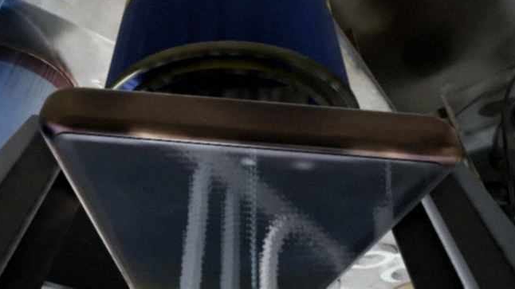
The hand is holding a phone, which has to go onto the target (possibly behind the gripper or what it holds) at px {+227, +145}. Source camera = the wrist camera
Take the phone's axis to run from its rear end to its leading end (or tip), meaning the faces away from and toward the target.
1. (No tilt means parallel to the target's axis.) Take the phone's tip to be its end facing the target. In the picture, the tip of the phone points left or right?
right

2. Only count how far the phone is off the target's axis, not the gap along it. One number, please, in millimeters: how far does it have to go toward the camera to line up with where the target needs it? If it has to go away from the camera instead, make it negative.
-2 mm
